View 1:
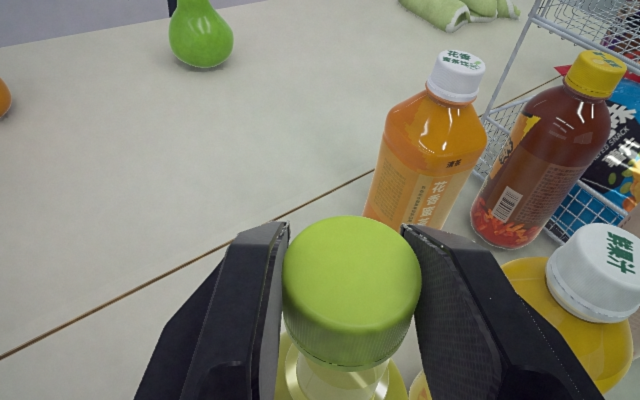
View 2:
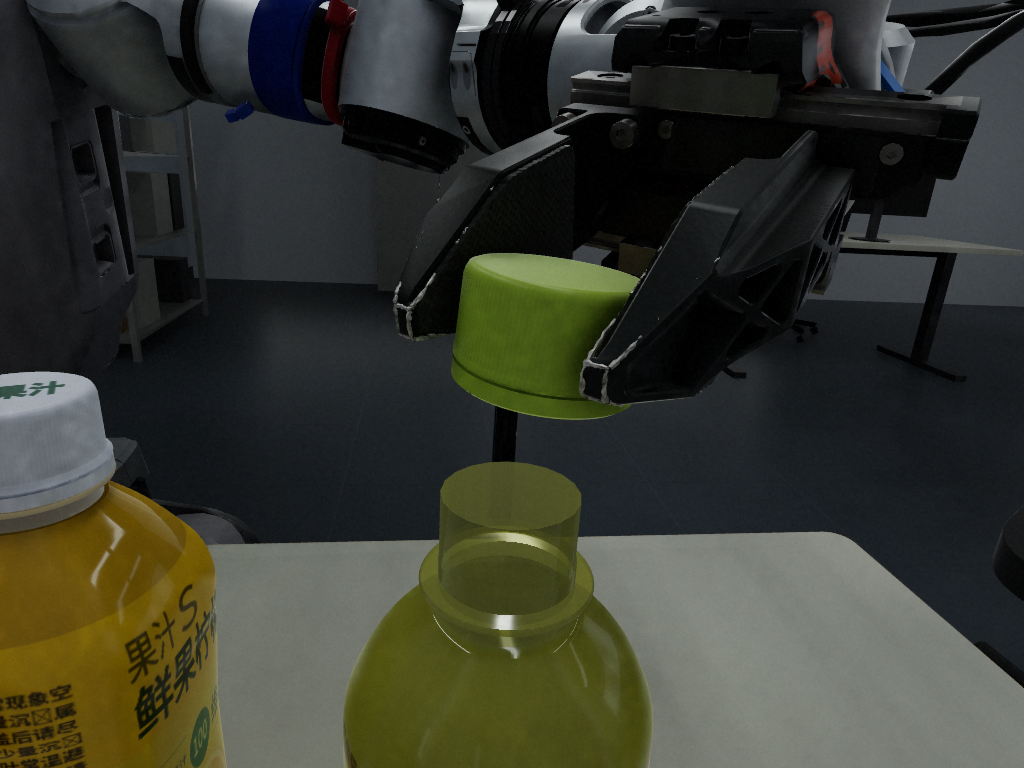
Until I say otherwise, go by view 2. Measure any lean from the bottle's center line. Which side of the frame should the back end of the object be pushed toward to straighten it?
Left
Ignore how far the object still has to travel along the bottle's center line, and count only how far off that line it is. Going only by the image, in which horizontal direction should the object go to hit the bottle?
Leftward
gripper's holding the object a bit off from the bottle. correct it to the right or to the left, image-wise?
to the left
